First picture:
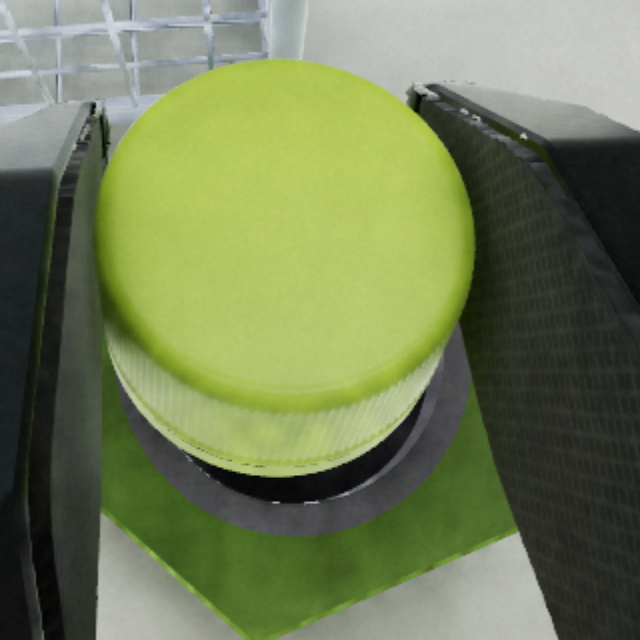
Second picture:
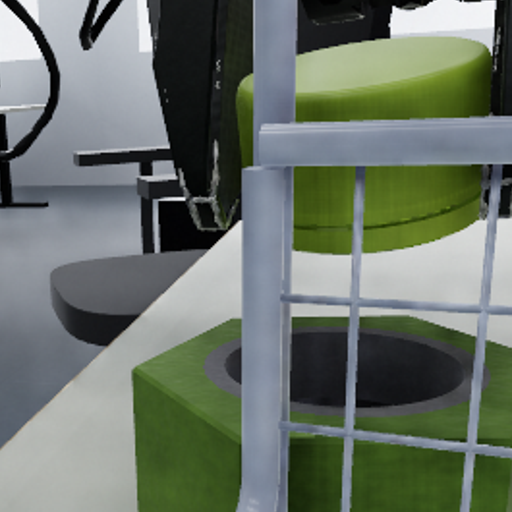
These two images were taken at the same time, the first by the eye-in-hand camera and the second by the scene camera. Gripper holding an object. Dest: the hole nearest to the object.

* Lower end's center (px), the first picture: (271, 303)
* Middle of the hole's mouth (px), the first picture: (292, 341)
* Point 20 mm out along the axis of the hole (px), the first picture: (299, 313)
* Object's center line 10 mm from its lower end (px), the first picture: (278, 257)
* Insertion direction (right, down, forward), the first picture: [0.03, 0.36, 0.93]
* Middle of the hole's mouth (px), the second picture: (340, 364)
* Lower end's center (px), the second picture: (365, 210)
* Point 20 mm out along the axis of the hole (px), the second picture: (346, 219)
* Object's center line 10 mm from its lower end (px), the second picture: (361, 132)
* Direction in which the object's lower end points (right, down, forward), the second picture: [0.19, 0.87, 0.46]
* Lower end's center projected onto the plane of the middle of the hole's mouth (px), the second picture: (357, 368)
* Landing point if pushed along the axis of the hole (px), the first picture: (268, 334)

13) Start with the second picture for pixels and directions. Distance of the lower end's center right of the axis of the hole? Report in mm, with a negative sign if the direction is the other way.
2.3

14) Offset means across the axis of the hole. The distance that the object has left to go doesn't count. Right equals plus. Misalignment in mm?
2.3 mm

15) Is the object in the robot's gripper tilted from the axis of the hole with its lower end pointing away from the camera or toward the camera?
Away

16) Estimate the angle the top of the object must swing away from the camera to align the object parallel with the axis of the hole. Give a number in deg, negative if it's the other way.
11.7

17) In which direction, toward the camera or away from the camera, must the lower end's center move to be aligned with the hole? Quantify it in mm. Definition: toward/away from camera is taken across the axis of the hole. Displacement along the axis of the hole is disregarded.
1.2 mm away

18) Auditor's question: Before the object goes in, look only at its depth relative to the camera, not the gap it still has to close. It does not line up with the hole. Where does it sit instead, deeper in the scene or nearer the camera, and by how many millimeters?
Nearer the camera, 1.2 mm

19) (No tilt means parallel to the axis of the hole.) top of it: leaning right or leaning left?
left

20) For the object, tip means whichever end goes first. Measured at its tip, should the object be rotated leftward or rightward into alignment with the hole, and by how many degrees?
Leftward, 5.1°
